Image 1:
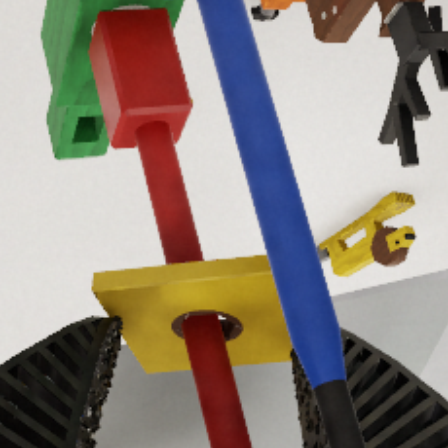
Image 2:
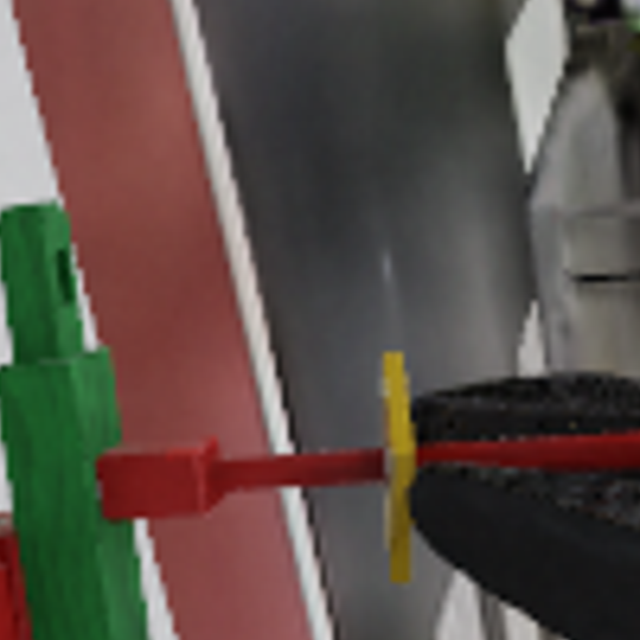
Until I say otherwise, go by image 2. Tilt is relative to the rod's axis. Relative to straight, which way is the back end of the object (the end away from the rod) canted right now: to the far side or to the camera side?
Far side
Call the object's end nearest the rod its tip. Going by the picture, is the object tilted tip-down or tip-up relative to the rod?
tip-up
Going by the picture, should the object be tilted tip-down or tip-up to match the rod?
tip-down
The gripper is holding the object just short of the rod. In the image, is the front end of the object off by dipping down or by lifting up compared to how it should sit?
up
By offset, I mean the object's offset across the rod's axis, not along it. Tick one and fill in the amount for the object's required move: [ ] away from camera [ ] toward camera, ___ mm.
Away from camera, 1.6 mm
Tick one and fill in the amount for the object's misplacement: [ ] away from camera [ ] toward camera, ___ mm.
Toward camera, 1.6 mm
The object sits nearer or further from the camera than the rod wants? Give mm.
Nearer, 1.6 mm.
